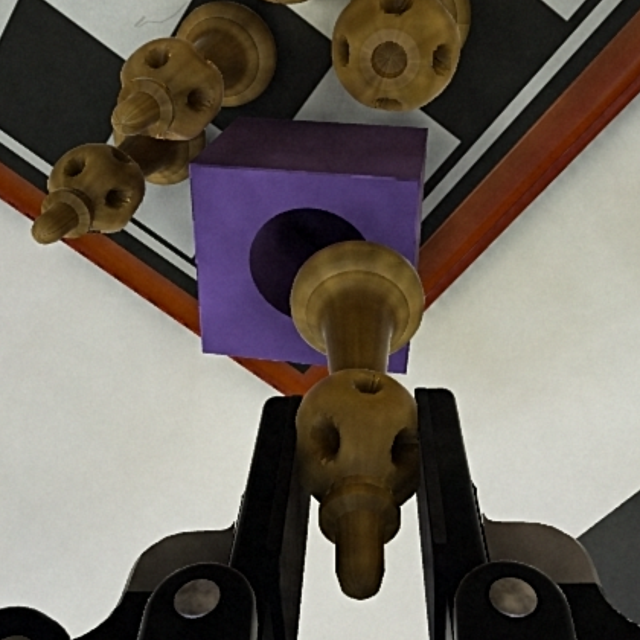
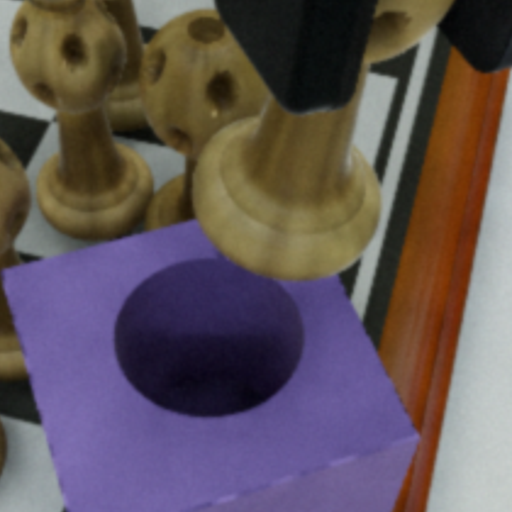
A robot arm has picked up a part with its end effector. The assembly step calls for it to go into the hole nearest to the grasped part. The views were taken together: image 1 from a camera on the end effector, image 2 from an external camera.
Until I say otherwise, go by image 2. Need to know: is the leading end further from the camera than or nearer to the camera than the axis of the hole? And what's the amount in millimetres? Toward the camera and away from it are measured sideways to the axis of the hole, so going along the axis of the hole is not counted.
9.0 mm further

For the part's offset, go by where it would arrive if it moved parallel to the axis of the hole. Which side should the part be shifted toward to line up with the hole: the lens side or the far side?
the lens side

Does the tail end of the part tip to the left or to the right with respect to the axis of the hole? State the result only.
right

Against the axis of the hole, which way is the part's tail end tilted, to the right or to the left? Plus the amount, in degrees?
9° right

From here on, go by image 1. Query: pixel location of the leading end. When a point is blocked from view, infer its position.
(357,294)

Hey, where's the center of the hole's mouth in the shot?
(311,267)

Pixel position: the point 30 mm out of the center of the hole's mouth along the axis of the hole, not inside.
(283,334)

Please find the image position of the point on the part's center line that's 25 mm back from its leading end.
(357,371)

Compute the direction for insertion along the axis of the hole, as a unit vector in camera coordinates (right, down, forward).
[0.16, -0.42, 0.90]

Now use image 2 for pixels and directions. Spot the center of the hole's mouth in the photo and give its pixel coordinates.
(209,333)

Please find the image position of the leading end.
(283,209)

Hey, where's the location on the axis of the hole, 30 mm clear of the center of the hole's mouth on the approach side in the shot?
(204,205)

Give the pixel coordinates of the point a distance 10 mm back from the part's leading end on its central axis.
(297,161)

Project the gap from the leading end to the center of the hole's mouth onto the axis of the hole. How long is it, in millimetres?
19.4 mm

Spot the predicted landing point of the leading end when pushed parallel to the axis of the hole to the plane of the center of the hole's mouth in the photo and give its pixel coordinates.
(277,289)

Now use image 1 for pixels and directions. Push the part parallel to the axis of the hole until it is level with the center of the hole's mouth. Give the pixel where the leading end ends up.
(367,254)
